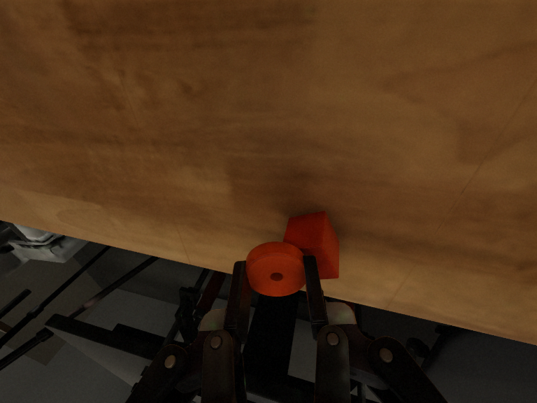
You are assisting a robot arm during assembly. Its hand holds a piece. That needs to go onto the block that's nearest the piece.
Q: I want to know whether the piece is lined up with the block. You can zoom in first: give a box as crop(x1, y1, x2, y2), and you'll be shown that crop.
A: crop(170, 180, 360, 370)
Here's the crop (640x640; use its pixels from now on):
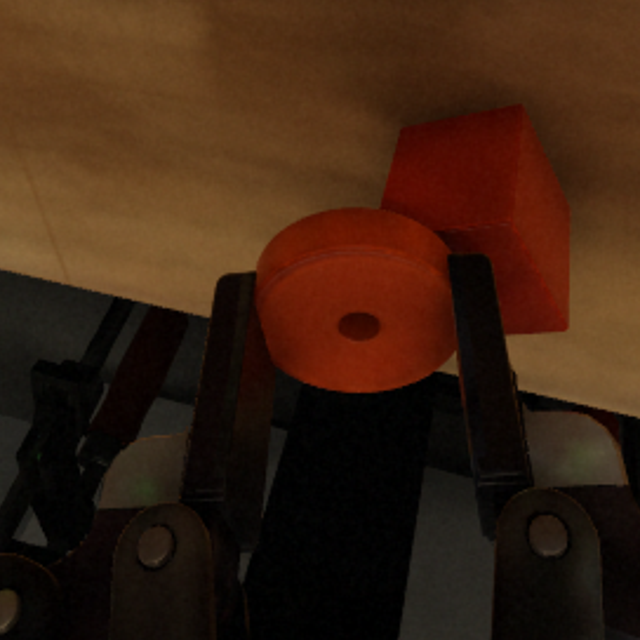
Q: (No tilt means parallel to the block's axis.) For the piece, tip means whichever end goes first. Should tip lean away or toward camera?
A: toward
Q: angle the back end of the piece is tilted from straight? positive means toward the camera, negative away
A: +8.4°
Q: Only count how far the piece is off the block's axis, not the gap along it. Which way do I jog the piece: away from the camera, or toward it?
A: away
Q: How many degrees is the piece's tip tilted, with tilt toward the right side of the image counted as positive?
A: -12.4°
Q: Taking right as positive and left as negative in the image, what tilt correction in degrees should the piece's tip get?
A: 12.4°
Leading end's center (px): [356, 282]
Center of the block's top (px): [469, 288]
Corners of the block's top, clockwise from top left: [367, 240], [511, 220], [570, 335], [435, 343]
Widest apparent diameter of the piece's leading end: 204 px
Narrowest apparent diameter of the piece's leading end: 144 px
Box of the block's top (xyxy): [367, 220, 570, 343]
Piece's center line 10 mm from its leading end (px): [356, 326]
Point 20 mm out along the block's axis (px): [455, 384]
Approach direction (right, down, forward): [0.26, -0.61, 0.75]
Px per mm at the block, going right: 5.4
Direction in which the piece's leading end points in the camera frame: [0.03, -0.52, 0.85]
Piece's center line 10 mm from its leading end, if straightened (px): [343, 329]
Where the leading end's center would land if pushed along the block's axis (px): [367, 245]
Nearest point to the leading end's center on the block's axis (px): [463, 327]
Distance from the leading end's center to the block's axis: 0.021 m
